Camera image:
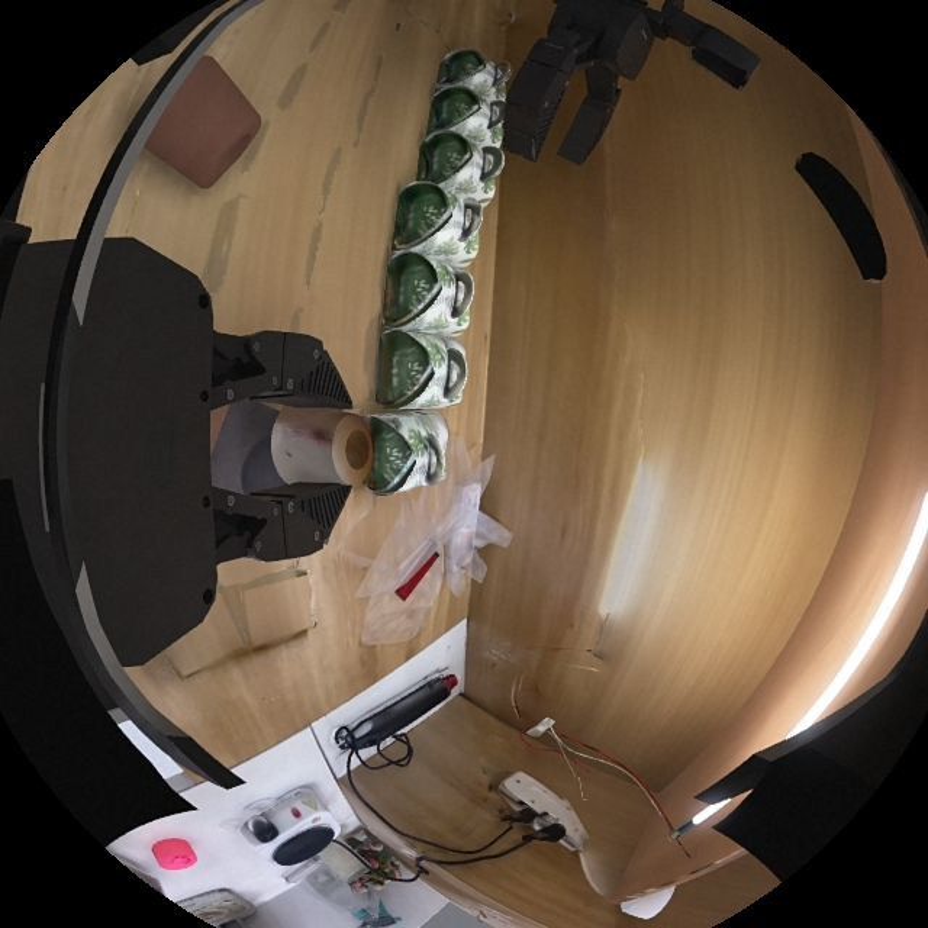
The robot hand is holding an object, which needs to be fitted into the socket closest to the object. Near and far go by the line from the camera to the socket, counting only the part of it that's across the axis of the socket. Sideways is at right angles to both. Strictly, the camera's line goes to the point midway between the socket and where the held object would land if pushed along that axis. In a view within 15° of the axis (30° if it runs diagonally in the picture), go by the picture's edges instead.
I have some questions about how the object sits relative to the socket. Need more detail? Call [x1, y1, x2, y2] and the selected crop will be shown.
[160, 300, 400, 540]
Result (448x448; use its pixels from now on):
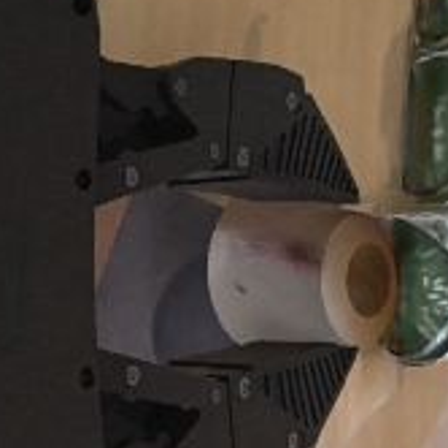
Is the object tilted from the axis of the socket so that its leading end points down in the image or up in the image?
Down
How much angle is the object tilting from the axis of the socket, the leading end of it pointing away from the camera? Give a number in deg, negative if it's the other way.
-12
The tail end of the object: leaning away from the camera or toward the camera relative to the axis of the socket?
Away
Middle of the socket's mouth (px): (223, 326)
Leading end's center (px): (265, 269)
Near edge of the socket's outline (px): (160, 294)
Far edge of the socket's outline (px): (280, 354)
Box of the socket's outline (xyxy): [151, 249, 288, 400]
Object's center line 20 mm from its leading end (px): (310, 268)
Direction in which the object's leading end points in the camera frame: [-0.94, -0.03, 0.33]
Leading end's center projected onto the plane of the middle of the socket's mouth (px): (238, 257)
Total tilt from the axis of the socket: 21°
